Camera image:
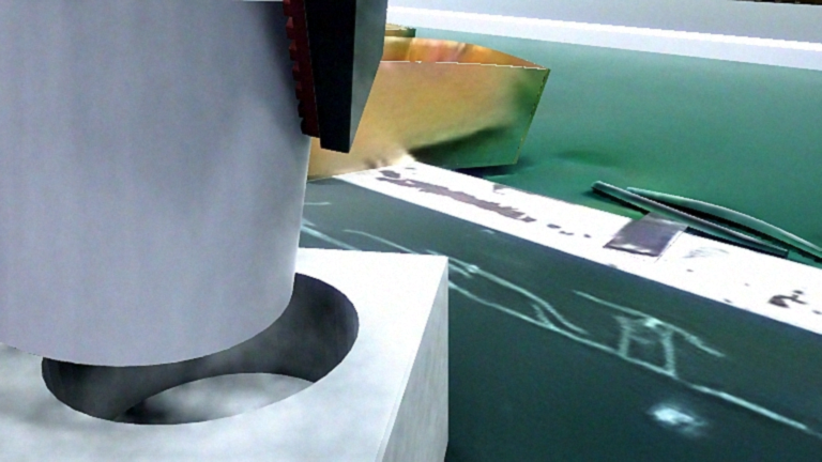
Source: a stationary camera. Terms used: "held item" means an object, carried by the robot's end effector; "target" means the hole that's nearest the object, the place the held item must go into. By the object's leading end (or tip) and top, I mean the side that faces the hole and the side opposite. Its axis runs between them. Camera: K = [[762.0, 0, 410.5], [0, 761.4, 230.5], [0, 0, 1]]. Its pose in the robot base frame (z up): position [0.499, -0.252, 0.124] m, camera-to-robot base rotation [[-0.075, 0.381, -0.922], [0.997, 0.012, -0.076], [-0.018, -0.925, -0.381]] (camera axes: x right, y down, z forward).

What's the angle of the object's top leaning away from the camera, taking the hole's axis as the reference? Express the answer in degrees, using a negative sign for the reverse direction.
-5.2

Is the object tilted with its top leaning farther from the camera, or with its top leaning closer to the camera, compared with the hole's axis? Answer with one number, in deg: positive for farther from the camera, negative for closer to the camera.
-5.2

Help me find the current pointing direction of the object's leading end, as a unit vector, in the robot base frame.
[-0.02, -0.18, -0.98]

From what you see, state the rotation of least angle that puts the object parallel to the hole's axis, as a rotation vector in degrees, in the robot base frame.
[11, -1, 0]

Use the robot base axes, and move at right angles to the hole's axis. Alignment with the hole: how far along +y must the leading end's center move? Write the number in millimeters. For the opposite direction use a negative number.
11

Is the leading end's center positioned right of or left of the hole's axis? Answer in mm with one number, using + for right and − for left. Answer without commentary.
-11

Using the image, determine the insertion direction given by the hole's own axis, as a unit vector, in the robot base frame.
[0.00, 0.00, -1.00]

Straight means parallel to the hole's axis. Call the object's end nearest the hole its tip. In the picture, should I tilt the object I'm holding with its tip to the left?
No

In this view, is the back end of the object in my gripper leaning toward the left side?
No
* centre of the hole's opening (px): (207, 331)
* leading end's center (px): (136, 276)
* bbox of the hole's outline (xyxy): [41, 267, 358, 424]
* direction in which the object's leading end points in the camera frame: [-0.16, 0.90, 0.40]
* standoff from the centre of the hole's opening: 13 mm
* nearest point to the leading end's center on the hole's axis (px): (198, 271)
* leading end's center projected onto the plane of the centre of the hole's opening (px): (147, 337)
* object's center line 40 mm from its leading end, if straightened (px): (97, 52)
